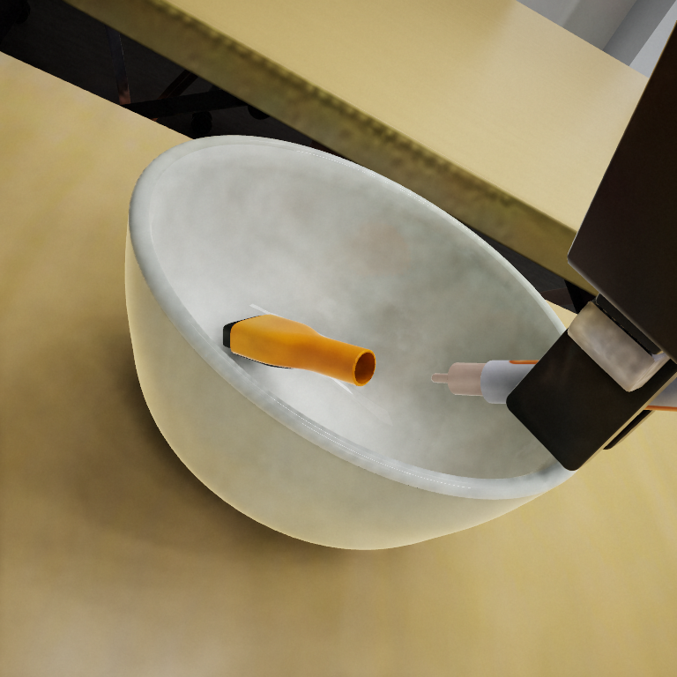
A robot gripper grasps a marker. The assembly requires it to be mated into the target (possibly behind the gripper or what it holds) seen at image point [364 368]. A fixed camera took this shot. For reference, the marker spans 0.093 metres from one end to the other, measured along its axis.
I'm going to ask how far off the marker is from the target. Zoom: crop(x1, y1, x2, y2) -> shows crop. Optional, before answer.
crop(310, 280, 540, 510)
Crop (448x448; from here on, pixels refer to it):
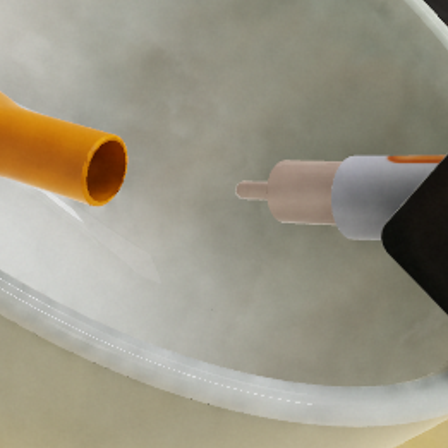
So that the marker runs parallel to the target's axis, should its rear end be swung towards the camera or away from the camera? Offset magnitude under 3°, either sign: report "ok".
Away
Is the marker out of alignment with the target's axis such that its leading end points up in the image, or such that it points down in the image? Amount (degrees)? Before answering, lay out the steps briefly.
Leading end at (237, 189)
20 mm back along its center line: (370, 193)
If it were straight, that would be at (372, 230)
The difference has a component of 34.4 px up in the image
At about 8.13 px/mm, that's 34.4 / 8.13 = 4.2 mm
Its rear end leans asin(4.2 / 20) = 12° that way, so its leading end points down in the image
Final answer: 12° down
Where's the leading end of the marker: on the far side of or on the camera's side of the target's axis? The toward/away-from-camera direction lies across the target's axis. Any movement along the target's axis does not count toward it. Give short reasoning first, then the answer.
Leading end at (237, 189), target at (106, 171)
Gap along the axis ≈ 20.1 mm
Pushed straight in, it lands at (116, 154)
Its miss has a component of 4.9 px away from the camera
Scale that way ≈ 4.14 px/mm
Offset = 4.9 / 4.14 = 1.2 mm
Final answer: Far side
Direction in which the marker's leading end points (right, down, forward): [-0.74, 0.01, 0.67]
